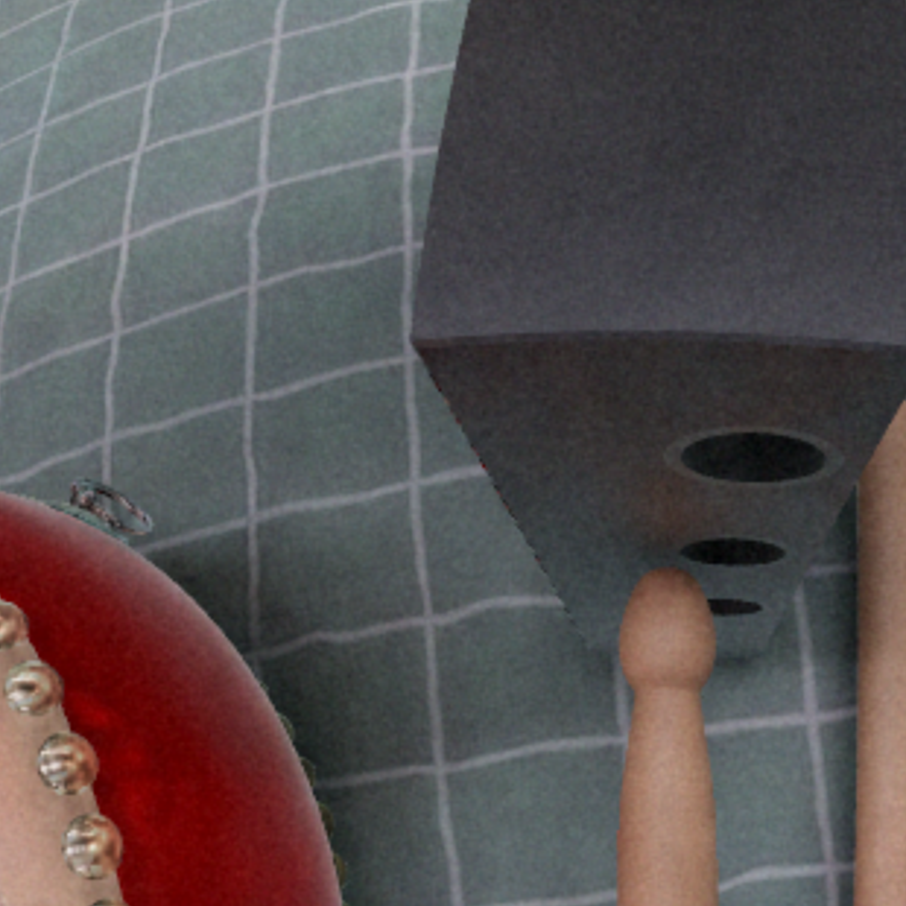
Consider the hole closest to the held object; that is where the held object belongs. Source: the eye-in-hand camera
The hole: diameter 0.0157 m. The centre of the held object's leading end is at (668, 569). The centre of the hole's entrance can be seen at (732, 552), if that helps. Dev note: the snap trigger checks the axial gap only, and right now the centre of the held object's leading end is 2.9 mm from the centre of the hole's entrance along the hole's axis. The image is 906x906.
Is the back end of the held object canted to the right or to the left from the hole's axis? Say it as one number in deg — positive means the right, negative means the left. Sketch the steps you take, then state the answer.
Leading end at (668, 569)
30 mm back along its center line: (667, 768)
If it were straight, that would be at (663, 768)
The difference has a component of 3.7 px to the right
At about 6.82 px/mm, that's 3.7 / 6.82 = 0.5 mm
Its back end leans asin(0.5 / 30) = 1° that way, so its leading end points to the left
Answer: 1

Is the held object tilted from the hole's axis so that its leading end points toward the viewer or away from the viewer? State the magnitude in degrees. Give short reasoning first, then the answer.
If it were straight, the held object would be seen about 76° from end-on
It's seen about 76° from end-on
Its back end leans 76 - 76 = 0°
Answer: 0°

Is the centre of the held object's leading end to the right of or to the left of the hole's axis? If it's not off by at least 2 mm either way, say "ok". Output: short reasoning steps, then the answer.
Leading end at (668, 569), hole at (732, 552)
Gap along the axis ≈ 2.9 mm
Pushed straight in, it lands at (668, 550)
Its miss has a component of 63.9 px to the left
Scale that way ≈ 6.74 px/mm
Offset = 63.9 / 6.74 = 9.5 mm
Answer: Left
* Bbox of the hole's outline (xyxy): [679, 538, 785, 565]
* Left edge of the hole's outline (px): (679, 551)
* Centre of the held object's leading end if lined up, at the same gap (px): (732, 571)
